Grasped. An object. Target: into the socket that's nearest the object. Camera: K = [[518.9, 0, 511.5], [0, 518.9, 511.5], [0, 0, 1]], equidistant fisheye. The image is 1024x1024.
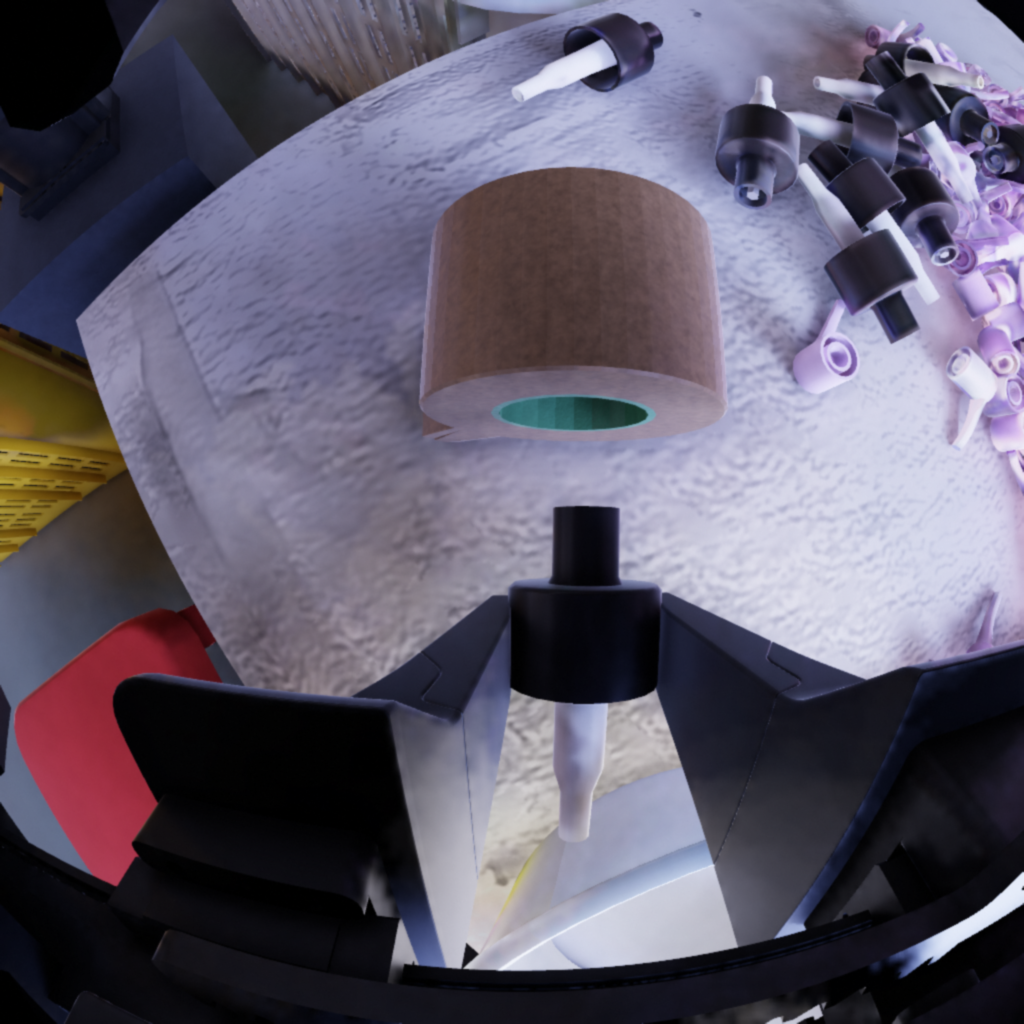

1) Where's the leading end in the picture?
(586, 508)

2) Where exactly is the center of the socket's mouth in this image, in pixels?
(573, 415)

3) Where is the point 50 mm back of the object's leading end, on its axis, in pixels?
(578, 747)

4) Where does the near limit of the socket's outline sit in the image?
(572, 396)

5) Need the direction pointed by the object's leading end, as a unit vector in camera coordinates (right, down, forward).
[0.02, -1.00, 0.05]

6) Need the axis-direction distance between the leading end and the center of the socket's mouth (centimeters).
2.05 cm

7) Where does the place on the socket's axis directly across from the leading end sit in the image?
(572, 509)

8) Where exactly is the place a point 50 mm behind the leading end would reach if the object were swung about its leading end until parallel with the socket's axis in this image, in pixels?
(576, 745)

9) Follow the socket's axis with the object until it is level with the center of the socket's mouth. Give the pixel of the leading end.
(587, 407)

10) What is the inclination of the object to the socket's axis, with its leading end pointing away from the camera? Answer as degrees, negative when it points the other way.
1

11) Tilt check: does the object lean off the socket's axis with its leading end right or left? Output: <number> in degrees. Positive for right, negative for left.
-1

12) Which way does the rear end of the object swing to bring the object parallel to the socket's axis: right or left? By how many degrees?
Left, 1°

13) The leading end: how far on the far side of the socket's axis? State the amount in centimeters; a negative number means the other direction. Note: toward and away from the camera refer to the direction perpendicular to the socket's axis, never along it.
-0.73
